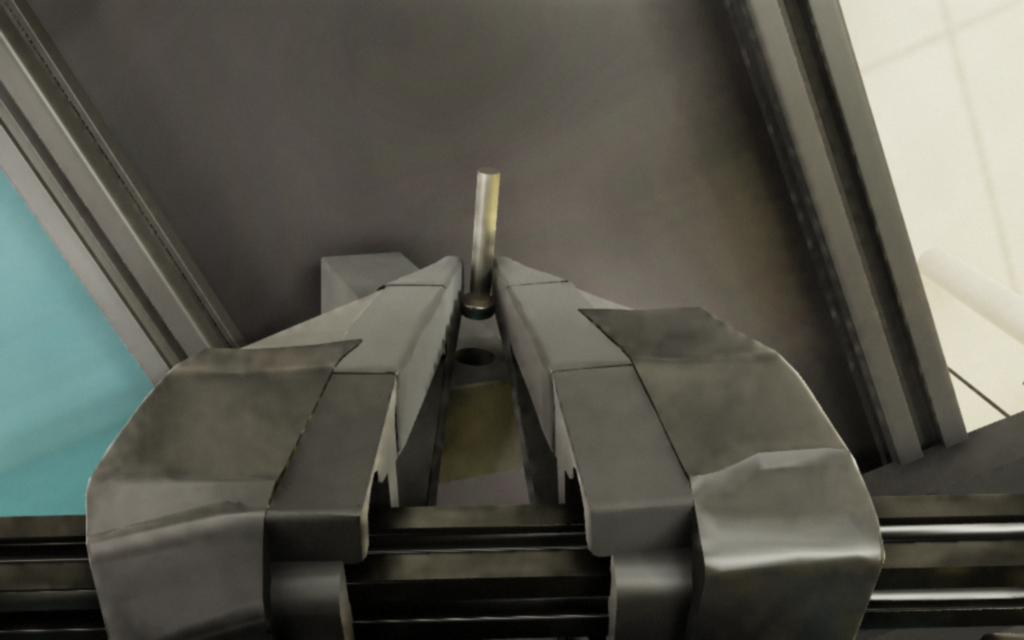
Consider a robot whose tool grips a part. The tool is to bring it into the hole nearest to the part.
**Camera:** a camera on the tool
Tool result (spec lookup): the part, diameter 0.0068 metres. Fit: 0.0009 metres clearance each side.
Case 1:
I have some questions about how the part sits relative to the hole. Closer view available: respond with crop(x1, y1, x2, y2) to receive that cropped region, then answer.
crop(340, 100, 680, 440)
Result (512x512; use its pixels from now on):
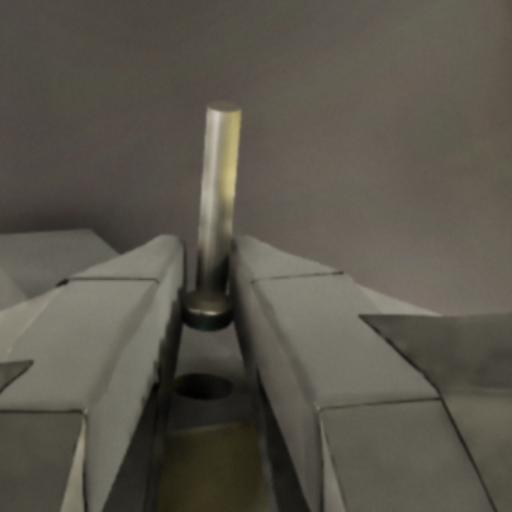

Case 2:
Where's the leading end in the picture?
(206, 320)

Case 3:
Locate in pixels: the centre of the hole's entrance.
(202, 386)

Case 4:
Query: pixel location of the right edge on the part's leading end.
(232, 322)

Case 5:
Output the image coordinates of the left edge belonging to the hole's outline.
(170, 384)

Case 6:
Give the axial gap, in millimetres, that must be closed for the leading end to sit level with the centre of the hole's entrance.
10.5 mm

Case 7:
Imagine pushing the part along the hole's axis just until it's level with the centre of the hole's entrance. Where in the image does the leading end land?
(200, 394)

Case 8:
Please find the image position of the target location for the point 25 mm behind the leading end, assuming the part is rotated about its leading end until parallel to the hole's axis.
(220, 128)

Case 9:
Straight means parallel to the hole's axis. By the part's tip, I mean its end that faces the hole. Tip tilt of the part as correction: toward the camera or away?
As correction, the tip should be tilted 7° toward the camera.

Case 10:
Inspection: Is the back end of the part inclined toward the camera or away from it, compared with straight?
The back end is inclined 7° toward the camera.

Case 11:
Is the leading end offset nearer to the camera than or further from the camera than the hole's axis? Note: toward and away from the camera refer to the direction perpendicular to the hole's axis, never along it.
Nearer

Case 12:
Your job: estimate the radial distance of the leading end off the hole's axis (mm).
2.7 mm
